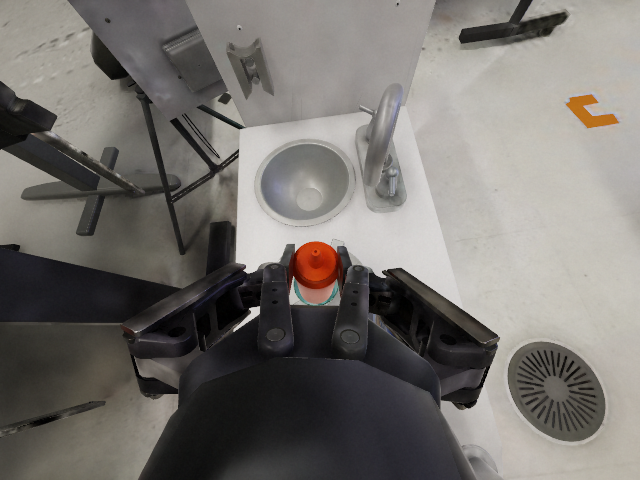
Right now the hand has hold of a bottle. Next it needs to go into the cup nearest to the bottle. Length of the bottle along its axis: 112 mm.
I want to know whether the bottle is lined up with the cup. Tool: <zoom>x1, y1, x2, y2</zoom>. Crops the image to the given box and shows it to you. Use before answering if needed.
<zoom>250, 250, 350, 350</zoom>
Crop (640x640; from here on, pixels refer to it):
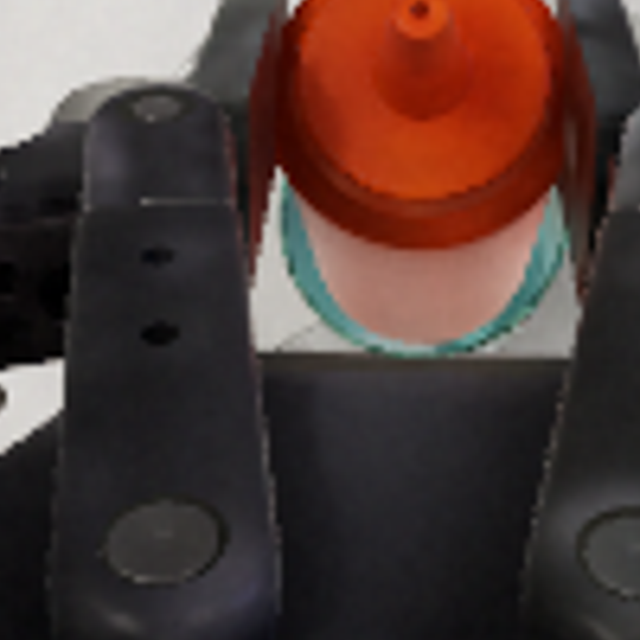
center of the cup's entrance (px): (423, 208)
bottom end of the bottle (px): (422, 234)
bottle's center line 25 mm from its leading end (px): (422, 202)
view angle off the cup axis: 11°
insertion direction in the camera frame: [0.08, 0.34, 0.94]
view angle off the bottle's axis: 11°

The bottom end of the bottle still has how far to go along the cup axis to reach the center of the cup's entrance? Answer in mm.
Can't tell exactly when looking along the axis: about 0 to 7 mm. A look from the side would settle it.
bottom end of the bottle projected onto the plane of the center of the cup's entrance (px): (424, 237)
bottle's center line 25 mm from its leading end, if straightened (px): (405, 207)

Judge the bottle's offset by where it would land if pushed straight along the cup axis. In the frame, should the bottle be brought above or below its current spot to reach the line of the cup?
Above

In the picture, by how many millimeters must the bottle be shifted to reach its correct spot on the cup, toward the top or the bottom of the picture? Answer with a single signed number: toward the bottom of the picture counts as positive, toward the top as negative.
-4.8 mm

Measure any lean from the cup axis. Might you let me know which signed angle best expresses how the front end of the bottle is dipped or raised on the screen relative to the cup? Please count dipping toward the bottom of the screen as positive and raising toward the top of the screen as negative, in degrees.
+2°

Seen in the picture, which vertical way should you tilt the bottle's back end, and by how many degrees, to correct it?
Down, 2°
